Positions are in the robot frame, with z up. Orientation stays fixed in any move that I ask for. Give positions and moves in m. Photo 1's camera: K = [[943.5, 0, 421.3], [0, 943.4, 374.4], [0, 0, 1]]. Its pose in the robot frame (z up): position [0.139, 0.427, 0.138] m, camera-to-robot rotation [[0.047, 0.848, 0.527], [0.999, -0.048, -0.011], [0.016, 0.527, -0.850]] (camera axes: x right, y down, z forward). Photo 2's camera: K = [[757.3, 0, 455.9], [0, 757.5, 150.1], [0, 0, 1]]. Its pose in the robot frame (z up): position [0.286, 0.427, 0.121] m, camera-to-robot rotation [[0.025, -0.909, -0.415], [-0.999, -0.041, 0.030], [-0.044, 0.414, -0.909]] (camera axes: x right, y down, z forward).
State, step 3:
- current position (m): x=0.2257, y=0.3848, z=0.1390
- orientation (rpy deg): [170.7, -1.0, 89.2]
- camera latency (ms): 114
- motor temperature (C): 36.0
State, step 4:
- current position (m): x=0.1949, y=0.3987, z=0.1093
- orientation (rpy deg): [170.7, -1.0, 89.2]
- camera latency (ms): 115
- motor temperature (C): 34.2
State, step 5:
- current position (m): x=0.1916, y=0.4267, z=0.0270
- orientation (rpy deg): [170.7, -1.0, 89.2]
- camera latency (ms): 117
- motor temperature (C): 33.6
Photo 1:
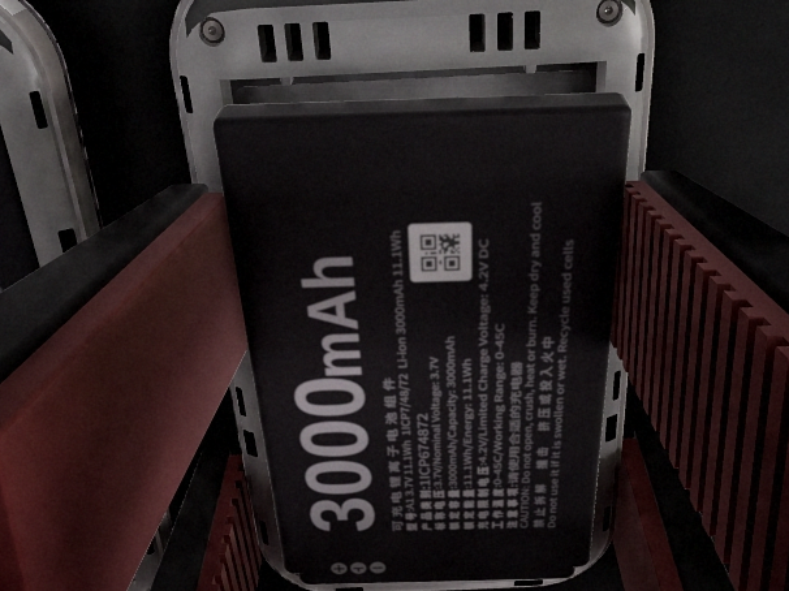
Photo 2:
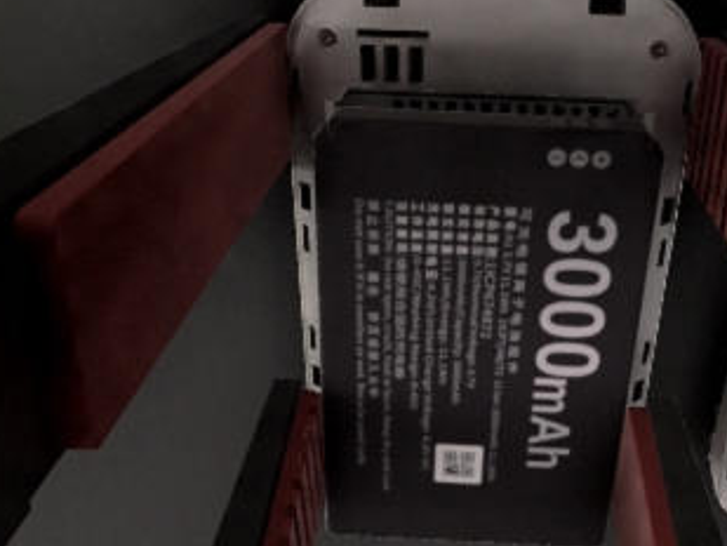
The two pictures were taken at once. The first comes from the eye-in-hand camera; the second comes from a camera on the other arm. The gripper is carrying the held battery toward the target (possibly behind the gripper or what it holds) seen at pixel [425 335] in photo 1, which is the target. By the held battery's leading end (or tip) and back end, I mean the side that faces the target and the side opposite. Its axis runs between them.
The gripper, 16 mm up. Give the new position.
x=0.1916, y=0.4267, z=0.0430
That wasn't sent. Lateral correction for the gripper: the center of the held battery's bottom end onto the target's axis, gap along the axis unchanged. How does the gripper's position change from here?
x=0.0000, y=-0.0004, z=0.0000
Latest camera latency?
117 ms
